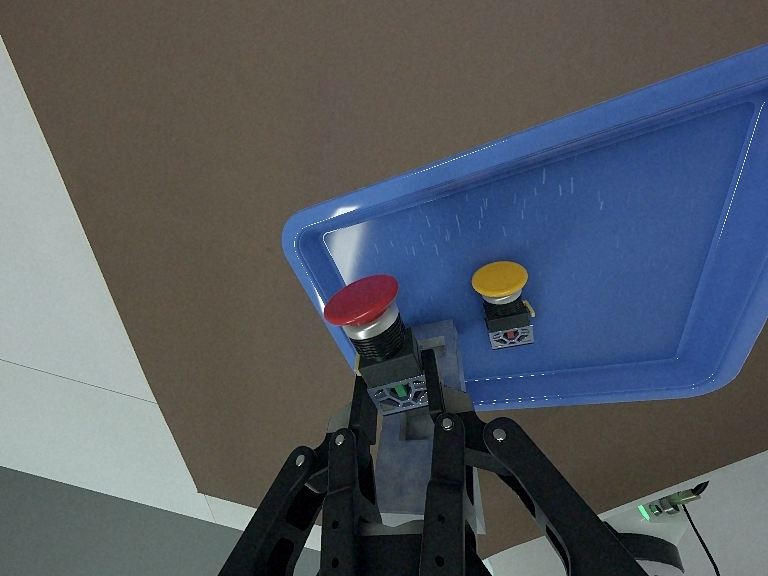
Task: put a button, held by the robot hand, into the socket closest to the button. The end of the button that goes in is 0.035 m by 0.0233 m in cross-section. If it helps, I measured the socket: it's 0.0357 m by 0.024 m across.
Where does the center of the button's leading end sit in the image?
(410, 395)
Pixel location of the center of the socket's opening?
(424, 421)
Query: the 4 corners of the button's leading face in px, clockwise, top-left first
(384, 387), (434, 375), (440, 404), (383, 417)
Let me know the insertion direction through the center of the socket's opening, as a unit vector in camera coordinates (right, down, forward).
[0.38, 0.80, 0.46]
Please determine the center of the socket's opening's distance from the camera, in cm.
19.8 cm
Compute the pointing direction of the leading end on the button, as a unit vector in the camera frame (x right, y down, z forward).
[0.37, 0.83, 0.42]
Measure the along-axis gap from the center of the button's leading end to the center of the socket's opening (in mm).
33.1 mm
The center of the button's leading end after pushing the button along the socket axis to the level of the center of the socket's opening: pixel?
(426, 425)
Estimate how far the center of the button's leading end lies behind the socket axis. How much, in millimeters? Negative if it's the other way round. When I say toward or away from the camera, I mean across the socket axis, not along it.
-2.8
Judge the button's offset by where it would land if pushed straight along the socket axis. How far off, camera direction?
2.8 mm too close to the camera.
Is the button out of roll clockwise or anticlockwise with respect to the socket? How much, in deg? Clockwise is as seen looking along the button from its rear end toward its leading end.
Anticlockwise, 8.2°
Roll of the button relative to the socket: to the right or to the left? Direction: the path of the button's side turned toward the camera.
Right
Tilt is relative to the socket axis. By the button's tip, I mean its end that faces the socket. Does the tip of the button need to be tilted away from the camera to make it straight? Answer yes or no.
yes
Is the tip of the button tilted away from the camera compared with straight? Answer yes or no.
no
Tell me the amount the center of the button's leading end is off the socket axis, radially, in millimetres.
2.8 mm
